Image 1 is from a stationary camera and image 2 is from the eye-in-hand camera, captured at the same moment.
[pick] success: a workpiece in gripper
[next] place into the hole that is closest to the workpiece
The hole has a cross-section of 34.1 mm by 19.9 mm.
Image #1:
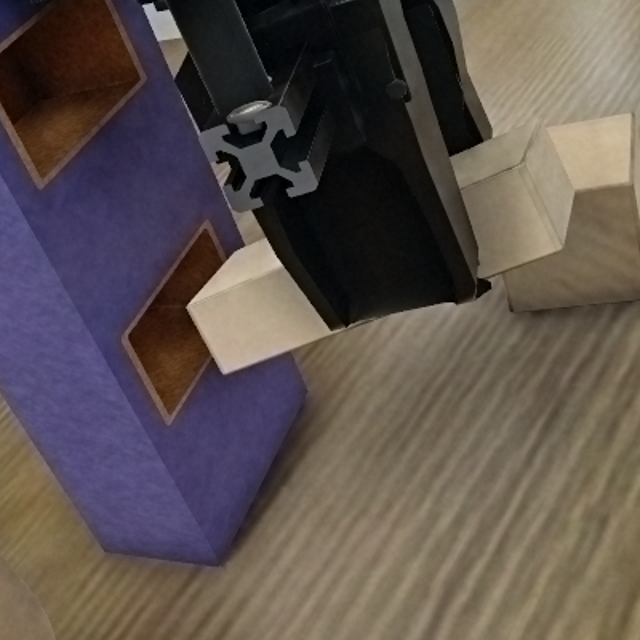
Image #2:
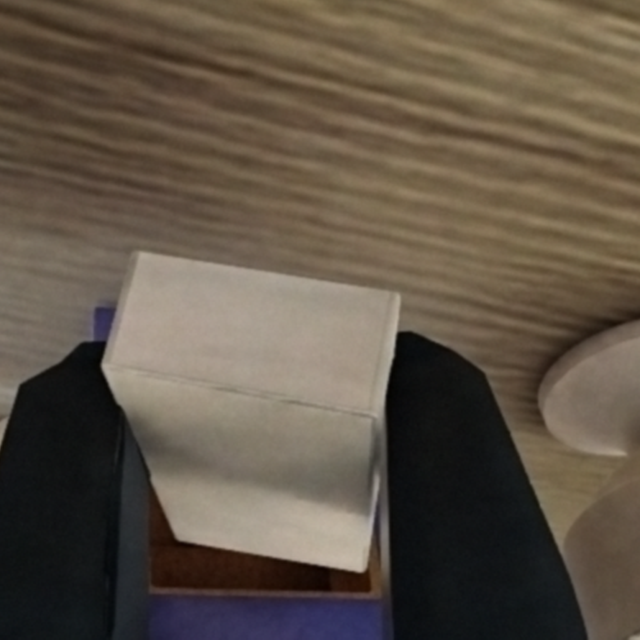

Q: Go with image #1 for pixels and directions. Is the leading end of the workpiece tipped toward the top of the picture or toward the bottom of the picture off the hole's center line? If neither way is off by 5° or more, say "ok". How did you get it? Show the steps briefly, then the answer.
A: Leading end at [228, 310]
50 mm back along its center line: [487, 205]
If it were straight, that would be at [500, 300]
The difference has a component of 96.7 px toward the top of the picture
At about 6.39 px/mm, that's 96.7 / 6.39 = 15.1 mm
Its tail end leans asin(15.1 / 50) = 18° that way, so its leading end points toward the bottom of the picture
Answer: Down
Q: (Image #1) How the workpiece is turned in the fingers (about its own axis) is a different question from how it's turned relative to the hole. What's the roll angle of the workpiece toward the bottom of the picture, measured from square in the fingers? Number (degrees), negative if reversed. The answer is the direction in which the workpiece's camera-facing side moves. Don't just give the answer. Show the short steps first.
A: Across its leading end, its midline runs from [209, 277] to [246, 344]
Square in the fingers, that would run from [207, 281] to [248, 339]
So it's rolled about 12° toward the top of the picture
Answer: -12
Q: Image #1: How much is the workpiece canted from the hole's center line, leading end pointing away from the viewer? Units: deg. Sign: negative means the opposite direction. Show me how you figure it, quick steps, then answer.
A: If it were straight, the workpiece would be seen about 58° from end-on
It's seen about 62° from end-on
Its tail end leans 62 - 58 = 4° away from the viewer, so its leading end points toward the viewer
Answer: -4
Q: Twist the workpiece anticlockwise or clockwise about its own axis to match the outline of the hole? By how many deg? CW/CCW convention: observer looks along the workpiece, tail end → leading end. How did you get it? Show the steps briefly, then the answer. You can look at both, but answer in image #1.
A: Across its leading end, its midline runs from [209, 277] to [246, 344]
Matched to the hole, that would run from [207, 281] to [248, 339]
So it's rolled about 14° clockwise
Answer: Anticlockwise, 14°
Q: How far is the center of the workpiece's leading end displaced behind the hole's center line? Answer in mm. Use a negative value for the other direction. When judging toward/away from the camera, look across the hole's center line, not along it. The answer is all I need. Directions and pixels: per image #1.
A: -2.1
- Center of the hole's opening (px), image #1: [189, 318]
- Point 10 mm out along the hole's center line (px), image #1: [233, 317]
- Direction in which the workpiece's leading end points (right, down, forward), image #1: [-0.80, 0.32, 0.50]
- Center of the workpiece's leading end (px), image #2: [276, 510]
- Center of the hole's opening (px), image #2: [257, 531]
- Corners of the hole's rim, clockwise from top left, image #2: [149, 471], [357, 479], [372, 593], [148, 587]
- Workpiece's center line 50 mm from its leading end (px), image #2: [256, 370]
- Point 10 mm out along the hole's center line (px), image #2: [268, 497]
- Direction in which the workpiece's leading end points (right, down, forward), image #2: [0.09, 0.48, 0.87]
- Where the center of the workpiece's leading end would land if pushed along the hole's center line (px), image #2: [264, 544]
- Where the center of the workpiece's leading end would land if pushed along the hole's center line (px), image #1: [182, 312]
